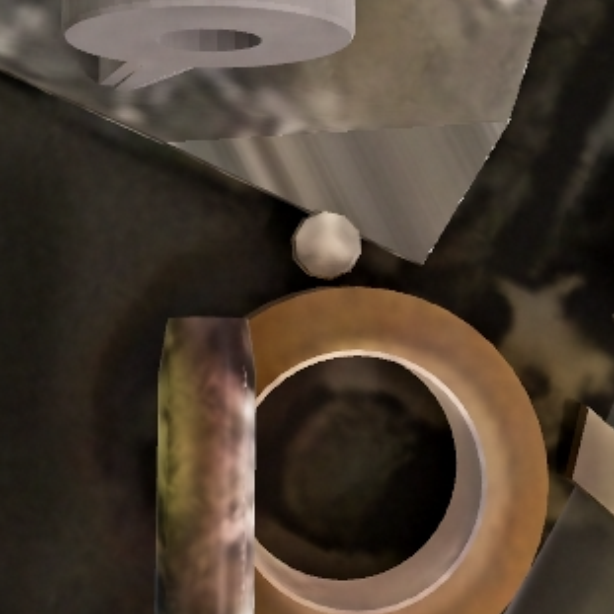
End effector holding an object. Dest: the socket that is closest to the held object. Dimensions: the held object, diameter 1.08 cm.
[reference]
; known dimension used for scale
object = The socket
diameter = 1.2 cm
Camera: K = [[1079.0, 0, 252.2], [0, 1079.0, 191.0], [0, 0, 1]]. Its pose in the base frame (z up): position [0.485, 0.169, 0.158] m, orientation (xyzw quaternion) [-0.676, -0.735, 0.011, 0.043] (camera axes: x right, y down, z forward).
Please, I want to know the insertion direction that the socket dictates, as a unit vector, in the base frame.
[-1.00, -0.08, 0.00]
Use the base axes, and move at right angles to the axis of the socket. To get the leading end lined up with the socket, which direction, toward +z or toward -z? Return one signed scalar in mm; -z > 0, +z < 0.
-2.7
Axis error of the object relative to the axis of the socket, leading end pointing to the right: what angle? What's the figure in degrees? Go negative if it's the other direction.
1
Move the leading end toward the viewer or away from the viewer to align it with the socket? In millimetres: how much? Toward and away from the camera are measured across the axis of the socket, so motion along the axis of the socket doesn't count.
2.7 mm toward
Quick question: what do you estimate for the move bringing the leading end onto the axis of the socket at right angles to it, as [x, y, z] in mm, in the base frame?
[0.0, 0.0, 2.7]
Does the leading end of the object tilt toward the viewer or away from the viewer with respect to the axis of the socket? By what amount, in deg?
5° away
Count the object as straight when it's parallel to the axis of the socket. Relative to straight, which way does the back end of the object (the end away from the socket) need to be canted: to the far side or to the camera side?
Far side
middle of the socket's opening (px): (209, 40)
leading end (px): (208, 319)
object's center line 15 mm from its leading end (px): (206, 456)
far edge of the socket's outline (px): (209, 51)
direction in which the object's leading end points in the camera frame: [0.01, -0.99, 0.17]
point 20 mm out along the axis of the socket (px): (208, 218)
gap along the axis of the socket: 31.1 mm
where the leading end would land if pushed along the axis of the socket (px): (208, 45)
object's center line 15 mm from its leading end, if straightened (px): (207, 454)
